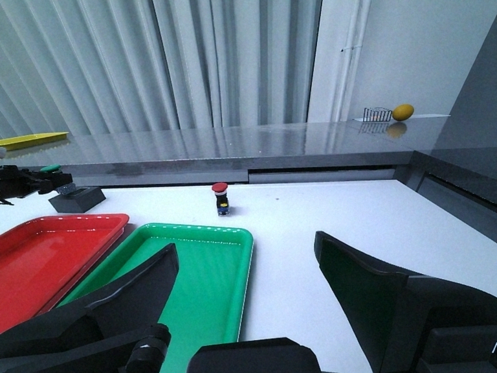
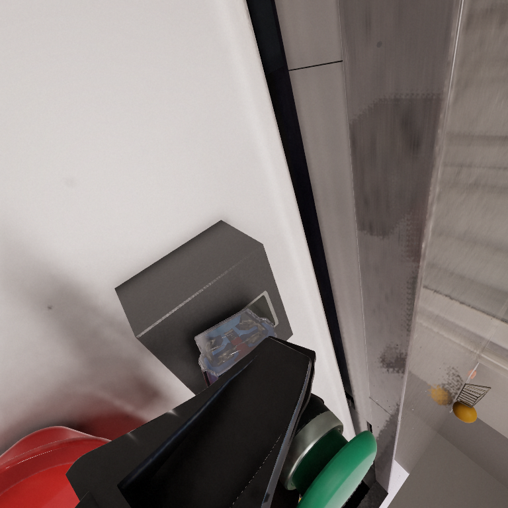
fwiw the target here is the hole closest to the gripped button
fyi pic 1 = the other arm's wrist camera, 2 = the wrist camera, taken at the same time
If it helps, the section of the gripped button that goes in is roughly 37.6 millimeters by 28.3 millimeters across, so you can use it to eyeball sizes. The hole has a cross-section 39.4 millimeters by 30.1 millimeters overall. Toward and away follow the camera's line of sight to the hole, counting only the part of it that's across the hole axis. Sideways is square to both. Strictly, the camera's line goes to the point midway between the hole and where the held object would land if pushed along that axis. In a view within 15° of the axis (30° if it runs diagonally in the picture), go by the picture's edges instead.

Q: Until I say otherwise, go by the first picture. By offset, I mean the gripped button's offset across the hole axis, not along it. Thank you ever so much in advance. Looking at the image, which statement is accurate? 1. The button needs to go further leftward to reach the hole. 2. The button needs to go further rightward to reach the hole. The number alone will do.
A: 2
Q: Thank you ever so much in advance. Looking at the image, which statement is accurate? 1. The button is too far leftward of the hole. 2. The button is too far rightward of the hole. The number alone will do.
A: 1
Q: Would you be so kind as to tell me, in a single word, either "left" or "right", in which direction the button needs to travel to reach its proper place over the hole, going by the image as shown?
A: right
